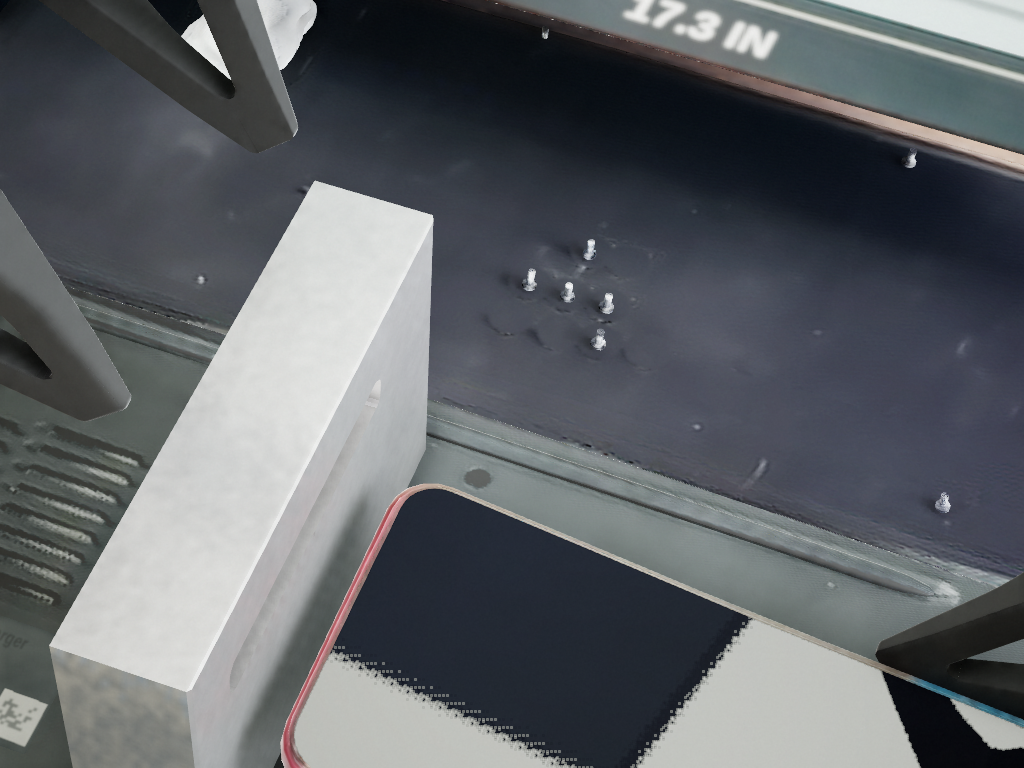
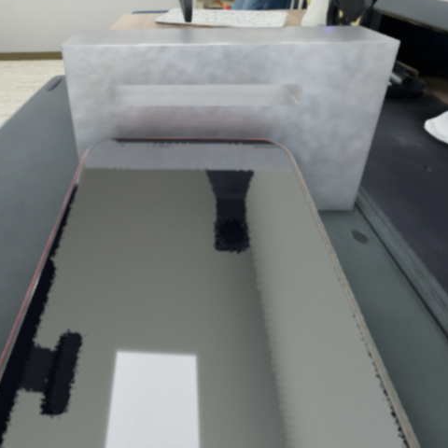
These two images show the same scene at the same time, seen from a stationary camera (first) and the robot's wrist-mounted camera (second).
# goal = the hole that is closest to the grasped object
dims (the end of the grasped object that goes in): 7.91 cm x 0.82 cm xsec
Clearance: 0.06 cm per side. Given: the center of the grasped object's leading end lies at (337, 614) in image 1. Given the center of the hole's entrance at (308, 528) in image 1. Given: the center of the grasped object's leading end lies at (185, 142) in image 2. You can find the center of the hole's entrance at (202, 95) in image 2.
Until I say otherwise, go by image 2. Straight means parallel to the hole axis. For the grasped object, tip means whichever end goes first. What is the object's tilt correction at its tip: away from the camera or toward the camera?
The tip needs 8° away from the camera.

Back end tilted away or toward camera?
away

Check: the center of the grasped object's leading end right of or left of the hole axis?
left

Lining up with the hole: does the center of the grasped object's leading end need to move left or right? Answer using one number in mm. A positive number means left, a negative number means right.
-9.0

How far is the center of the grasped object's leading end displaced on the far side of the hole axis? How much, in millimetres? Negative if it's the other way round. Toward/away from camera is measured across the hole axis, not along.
+16.0
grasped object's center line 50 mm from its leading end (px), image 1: (560, 703)
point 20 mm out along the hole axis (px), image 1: (400, 557)
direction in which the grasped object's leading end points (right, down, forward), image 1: [-0.93, -0.36, 0.07]
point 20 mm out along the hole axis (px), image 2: (207, 119)
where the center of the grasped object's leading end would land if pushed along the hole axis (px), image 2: (185, 131)
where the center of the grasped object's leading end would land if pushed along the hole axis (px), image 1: (297, 601)

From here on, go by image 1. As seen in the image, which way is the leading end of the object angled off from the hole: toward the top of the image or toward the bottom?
top

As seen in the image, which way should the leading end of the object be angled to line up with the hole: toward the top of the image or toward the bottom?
bottom
